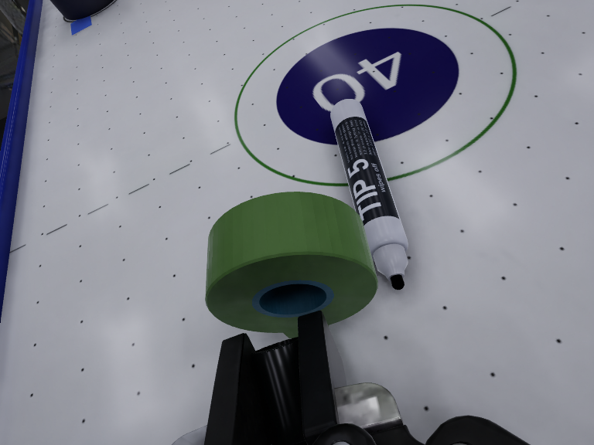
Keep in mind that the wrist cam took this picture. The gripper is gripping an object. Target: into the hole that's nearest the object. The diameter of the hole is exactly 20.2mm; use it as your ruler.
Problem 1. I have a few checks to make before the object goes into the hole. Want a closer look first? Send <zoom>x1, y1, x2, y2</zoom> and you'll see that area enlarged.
<zoom>170, 245, 370, 445</zoom>
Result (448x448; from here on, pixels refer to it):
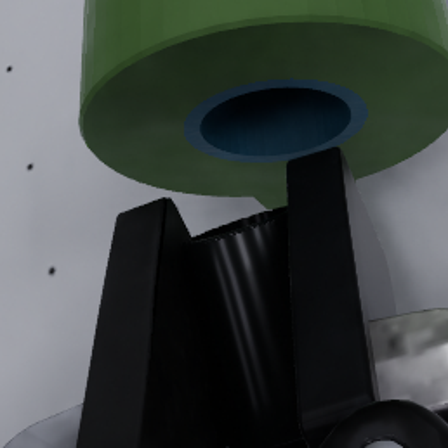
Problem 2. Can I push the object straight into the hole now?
No. Swing the object's tail end 12 degrees to the left and 25 degrees toward the viewer, pivoting on its leading end. Move the object 6 mm to the right. Then push it straight in.
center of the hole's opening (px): (276, 124)
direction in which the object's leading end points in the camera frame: [-0.30, -0.93, 0.20]
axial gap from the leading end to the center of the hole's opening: 13 mm
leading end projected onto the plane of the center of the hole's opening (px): (234, 127)
